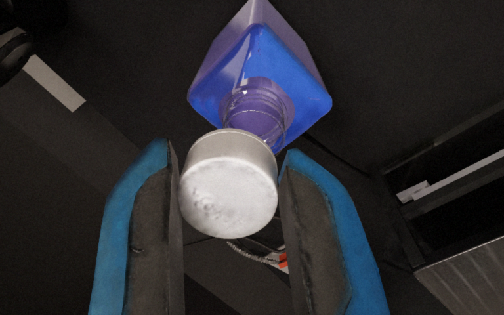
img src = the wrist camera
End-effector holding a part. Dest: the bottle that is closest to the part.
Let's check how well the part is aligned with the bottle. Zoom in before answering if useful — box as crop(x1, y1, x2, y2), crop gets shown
crop(160, 60, 340, 240)
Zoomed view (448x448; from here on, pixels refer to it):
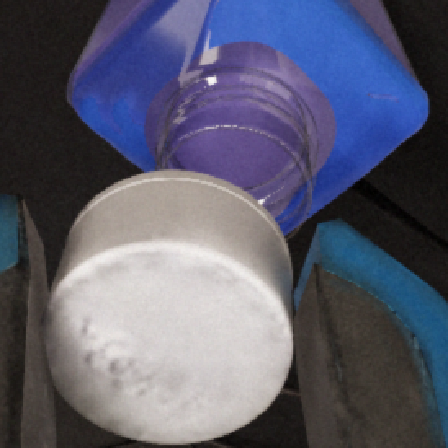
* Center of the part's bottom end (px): (177, 273)
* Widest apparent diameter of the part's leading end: 228 px
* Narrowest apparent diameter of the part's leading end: 192 px
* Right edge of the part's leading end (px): (291, 282)
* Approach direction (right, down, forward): [0.02, -0.58, 0.82]
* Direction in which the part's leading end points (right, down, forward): [0.02, -0.49, 0.87]
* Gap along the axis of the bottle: 29 mm
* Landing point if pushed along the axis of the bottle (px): (188, 189)
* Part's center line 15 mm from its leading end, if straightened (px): (170, 329)
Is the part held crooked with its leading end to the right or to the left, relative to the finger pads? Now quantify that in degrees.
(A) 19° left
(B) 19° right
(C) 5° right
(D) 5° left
C
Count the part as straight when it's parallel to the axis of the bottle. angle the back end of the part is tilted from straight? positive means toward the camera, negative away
+5°
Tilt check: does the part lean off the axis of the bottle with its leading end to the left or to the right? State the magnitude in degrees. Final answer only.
0°
